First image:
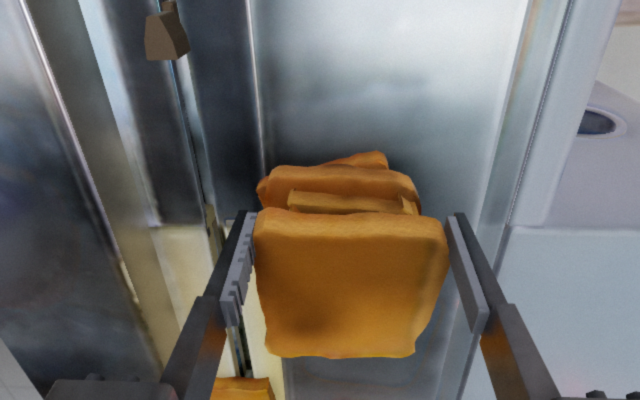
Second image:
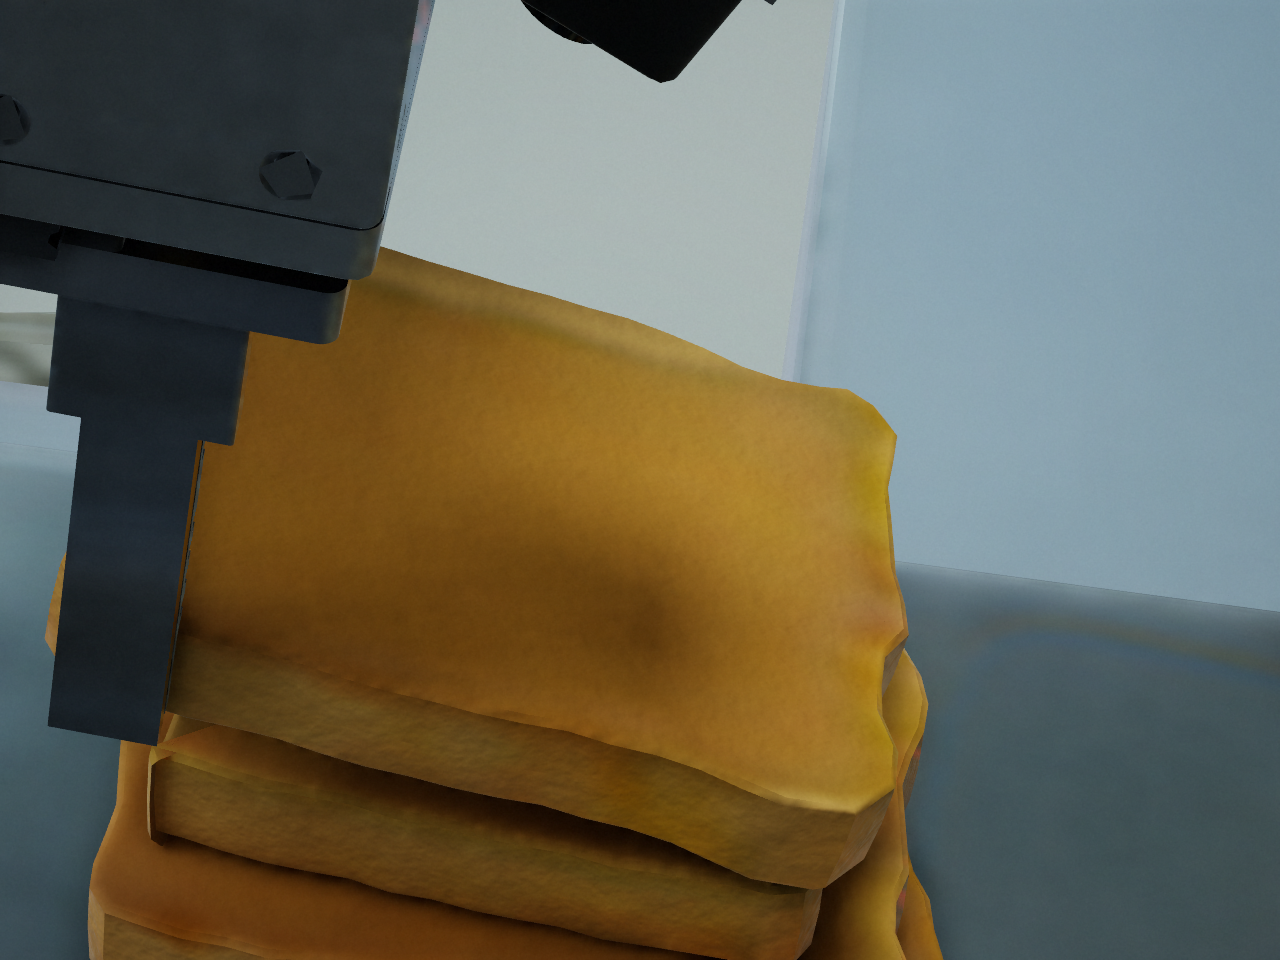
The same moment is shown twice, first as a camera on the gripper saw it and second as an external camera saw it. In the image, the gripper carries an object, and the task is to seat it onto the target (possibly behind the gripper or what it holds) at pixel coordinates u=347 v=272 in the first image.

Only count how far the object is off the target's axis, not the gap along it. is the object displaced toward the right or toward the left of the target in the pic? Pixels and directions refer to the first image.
toward the left
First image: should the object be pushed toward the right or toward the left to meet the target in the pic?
toward the right
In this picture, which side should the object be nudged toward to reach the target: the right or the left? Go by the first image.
It should be nudged toward the right.
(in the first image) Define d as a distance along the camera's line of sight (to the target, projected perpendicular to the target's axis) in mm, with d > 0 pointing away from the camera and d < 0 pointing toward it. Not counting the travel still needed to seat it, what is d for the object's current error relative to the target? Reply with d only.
-4
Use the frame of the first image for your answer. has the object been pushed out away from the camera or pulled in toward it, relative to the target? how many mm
pulled in toward the camera, 4 mm
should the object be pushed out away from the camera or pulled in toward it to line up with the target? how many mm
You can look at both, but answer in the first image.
pushed out away from the camera, 4 mm
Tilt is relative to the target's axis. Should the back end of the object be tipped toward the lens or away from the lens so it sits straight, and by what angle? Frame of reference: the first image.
Toward the lens, 9.3°
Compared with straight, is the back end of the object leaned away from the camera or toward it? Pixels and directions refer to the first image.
Away from the camera
